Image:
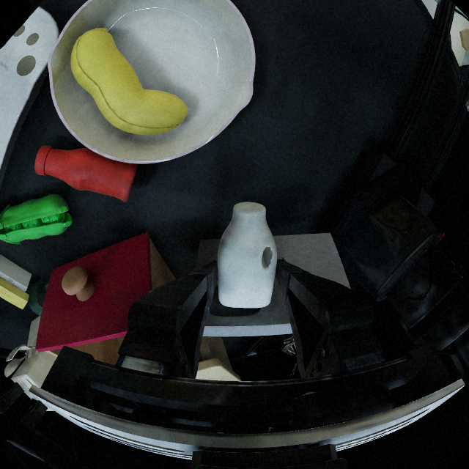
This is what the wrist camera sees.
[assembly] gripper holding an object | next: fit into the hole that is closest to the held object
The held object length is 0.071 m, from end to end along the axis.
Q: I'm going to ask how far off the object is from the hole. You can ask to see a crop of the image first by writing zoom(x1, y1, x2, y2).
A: zoom(150, 170, 340, 360)
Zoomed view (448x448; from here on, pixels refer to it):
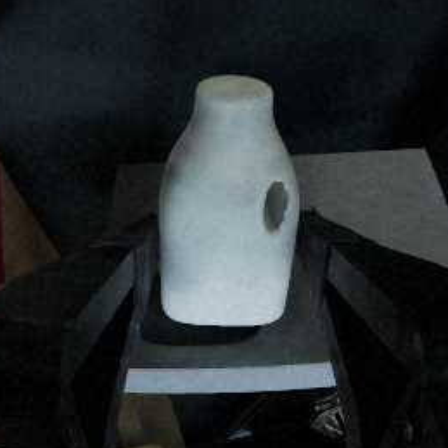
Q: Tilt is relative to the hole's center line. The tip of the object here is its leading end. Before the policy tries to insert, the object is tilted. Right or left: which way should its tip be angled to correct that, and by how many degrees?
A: Right, 8 degrees
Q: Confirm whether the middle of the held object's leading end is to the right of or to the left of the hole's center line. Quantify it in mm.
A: Right, 9 mm
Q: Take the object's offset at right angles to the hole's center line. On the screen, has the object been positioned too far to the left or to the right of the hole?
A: It has been positioned too far to the right.
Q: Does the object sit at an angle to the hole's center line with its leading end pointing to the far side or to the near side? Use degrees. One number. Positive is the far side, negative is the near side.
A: -16
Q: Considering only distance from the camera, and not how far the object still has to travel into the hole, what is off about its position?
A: It is too close to the camera
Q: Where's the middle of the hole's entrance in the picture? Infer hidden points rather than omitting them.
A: (197, 299)
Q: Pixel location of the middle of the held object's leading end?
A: (223, 294)
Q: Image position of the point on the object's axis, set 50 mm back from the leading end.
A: (230, 159)
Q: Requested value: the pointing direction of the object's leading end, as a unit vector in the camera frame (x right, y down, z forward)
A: [-0.02, 0.89, 0.46]
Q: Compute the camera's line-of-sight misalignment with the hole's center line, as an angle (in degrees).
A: 30°
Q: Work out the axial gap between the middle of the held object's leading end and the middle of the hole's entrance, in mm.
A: 5 mm
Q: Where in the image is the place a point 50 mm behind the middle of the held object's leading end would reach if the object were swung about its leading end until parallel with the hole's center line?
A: (212, 194)
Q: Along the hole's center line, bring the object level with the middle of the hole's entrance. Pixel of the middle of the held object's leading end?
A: (223, 301)
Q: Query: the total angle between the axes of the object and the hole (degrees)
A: 18°
